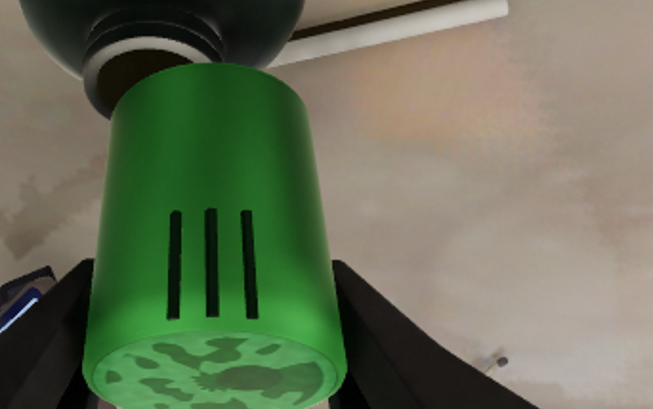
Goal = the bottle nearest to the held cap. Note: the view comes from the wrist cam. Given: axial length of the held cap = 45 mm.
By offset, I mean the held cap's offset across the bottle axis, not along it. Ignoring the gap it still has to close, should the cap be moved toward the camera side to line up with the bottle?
Yes
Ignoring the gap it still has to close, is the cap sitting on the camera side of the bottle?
No
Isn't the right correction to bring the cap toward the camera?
Yes
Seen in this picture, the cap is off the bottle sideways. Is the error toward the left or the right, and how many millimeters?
Toward the right, 10.8 mm
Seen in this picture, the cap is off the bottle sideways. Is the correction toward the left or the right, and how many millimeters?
Toward the left, 10.8 mm
